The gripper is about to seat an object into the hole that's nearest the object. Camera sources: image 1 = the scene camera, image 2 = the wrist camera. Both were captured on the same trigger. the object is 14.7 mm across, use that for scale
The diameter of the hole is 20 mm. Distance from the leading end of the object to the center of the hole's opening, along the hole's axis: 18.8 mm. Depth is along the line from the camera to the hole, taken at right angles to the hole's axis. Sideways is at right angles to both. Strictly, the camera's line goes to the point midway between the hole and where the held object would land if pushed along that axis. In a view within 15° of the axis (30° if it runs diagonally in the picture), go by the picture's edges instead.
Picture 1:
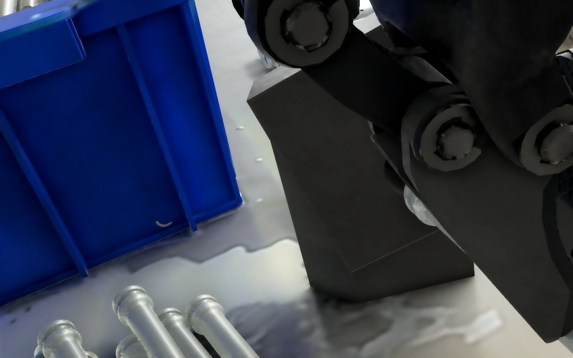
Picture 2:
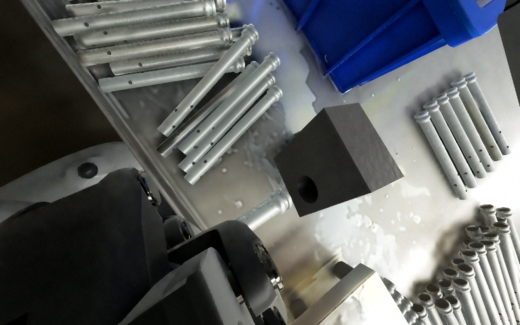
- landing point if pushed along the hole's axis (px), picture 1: [415, 168]
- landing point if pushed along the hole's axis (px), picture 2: [306, 188]
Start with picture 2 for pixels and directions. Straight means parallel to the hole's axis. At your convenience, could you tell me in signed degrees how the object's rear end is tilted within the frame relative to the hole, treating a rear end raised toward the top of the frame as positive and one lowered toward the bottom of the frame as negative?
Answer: -11°
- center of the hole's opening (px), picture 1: [416, 167]
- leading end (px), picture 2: [285, 197]
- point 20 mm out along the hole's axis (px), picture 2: [283, 198]
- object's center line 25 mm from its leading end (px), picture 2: [254, 218]
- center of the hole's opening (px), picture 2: [307, 189]
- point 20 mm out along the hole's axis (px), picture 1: [429, 191]
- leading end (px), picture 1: [427, 190]
